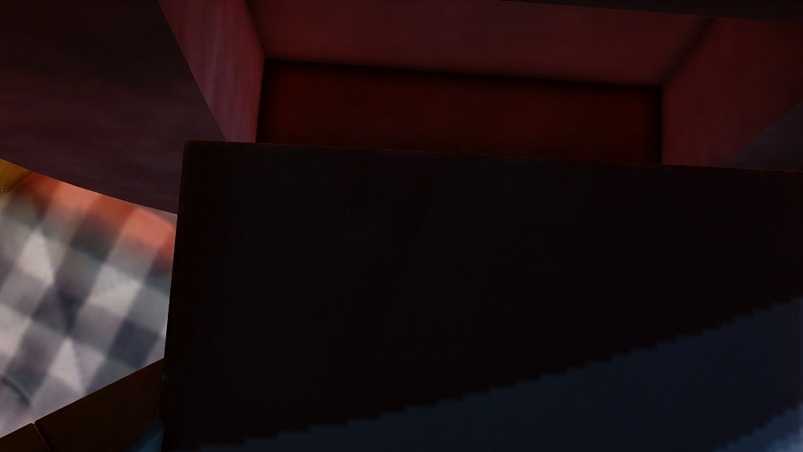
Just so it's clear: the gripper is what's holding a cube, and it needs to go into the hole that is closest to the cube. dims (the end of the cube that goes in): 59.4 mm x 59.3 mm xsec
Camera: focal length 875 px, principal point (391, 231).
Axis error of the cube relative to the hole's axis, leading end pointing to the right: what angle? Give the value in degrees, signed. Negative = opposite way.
-1.1
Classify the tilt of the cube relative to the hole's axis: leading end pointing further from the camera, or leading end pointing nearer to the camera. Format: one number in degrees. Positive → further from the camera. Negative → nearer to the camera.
-2.5
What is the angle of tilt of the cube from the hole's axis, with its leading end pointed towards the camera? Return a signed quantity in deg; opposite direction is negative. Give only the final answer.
2.5
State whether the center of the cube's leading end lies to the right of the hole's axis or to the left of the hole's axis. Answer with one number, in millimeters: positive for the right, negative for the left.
0
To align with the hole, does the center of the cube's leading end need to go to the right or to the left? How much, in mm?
0 mm
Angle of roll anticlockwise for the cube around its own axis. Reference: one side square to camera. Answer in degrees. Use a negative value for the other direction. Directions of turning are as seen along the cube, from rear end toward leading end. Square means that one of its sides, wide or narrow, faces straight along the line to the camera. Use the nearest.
-4.8
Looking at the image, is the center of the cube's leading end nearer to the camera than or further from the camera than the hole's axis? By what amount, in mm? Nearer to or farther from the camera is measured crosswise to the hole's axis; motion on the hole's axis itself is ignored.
further, 14 mm
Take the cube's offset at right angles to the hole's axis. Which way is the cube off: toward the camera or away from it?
Away from the camera, 14 mm.
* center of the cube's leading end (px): (467, 217)
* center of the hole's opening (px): (476, 129)
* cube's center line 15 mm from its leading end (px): (463, 336)
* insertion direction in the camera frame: [0.07, -0.97, 0.22]
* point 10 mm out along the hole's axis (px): (471, 215)
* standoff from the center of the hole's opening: 7 mm
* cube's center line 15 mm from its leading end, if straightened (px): (461, 335)
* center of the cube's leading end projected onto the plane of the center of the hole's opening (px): (470, 165)
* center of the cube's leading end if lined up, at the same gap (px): (473, 186)
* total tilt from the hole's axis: 2.8°
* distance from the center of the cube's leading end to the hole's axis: 14 mm
